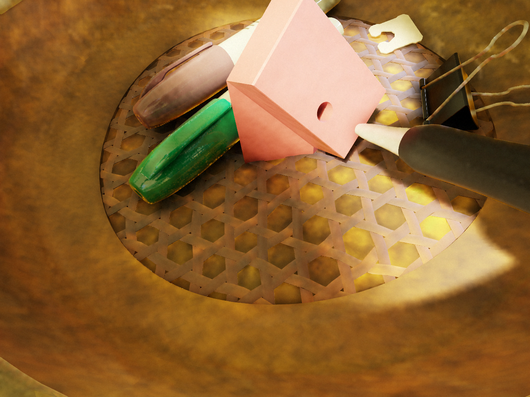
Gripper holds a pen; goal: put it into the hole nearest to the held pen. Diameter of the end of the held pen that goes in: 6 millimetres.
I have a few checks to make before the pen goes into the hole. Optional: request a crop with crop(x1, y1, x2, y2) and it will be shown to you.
crop(250, 0, 480, 230)
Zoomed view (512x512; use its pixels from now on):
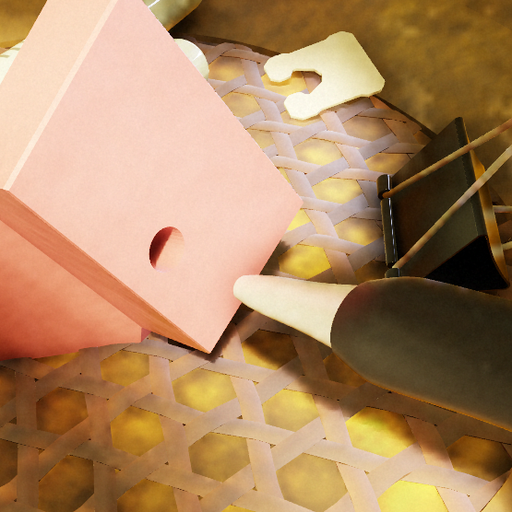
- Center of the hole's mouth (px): (166, 249)
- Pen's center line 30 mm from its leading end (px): (482, 357)
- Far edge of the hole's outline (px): (183, 254)
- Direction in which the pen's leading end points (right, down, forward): [-0.46, -0.39, 0.80]
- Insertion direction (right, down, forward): [-0.48, -0.38, 0.79]
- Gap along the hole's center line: 1.97 cm
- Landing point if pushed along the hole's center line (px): (142, 261)
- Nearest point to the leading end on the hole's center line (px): (267, 273)
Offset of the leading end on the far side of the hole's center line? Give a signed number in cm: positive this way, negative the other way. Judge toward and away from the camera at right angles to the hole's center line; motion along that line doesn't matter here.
-0.39
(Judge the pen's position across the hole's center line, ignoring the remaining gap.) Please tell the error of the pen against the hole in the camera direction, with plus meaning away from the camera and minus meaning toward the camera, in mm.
-3.9 mm
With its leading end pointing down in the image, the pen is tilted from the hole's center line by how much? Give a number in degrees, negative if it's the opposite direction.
-1
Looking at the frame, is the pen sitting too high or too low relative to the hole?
Too low
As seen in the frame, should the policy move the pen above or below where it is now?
Above
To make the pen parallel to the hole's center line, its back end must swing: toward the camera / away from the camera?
Away
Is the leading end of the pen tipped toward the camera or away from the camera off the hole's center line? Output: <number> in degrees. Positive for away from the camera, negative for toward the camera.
2
